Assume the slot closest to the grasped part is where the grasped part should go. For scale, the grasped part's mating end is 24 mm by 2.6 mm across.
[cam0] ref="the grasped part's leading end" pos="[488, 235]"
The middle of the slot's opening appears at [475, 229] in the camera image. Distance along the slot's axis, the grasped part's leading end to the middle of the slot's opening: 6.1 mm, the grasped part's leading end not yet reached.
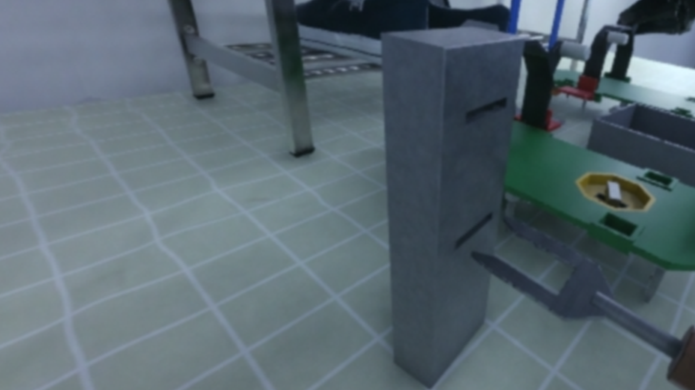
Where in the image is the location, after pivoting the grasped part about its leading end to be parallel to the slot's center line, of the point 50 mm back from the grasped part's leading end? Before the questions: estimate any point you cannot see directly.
[613, 294]

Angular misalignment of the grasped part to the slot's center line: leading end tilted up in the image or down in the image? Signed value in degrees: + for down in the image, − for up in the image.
-5.3

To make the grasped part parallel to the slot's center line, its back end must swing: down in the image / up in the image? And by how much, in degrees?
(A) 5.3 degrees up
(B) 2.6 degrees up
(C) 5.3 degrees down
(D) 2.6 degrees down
A

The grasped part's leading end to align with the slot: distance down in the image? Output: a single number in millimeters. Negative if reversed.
0.2

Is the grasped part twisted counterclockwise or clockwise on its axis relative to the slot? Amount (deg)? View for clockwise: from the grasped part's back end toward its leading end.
counterclockwise, 21.1 degrees

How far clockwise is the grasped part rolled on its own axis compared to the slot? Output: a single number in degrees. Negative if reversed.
-21.1

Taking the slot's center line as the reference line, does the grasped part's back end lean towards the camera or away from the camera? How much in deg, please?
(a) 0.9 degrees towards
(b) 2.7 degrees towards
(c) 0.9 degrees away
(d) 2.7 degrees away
b

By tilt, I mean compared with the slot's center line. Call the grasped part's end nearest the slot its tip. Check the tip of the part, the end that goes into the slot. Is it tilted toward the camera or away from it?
Away from it

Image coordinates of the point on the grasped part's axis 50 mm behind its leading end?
[606, 307]
